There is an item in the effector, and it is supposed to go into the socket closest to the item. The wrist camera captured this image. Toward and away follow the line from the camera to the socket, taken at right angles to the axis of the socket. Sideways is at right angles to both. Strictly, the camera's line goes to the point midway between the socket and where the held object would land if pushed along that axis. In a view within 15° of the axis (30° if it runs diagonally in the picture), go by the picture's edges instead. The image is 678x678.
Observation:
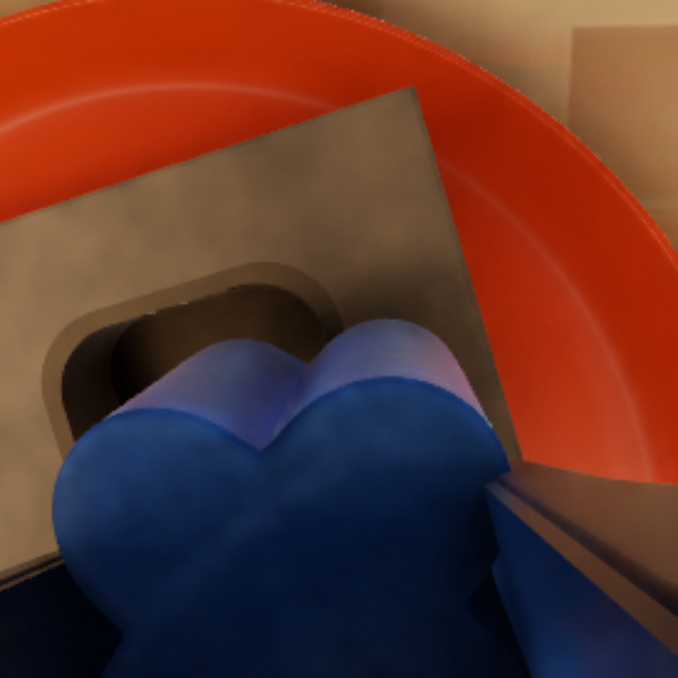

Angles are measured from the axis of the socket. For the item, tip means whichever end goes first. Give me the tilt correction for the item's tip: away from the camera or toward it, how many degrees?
Away from the camera, 2°
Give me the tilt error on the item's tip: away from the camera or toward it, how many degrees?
Toward the camera, 2°
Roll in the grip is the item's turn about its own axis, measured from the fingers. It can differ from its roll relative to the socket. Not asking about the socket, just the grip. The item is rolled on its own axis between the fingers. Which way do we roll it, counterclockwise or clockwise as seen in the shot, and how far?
Counterclockwise, 6°
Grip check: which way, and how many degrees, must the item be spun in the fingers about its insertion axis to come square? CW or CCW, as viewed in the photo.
CCW 6°
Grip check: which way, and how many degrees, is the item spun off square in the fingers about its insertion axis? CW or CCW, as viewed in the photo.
CW 6°
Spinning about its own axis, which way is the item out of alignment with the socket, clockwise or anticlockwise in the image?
It's out clockwise.
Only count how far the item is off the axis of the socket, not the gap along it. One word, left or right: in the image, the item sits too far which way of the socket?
right
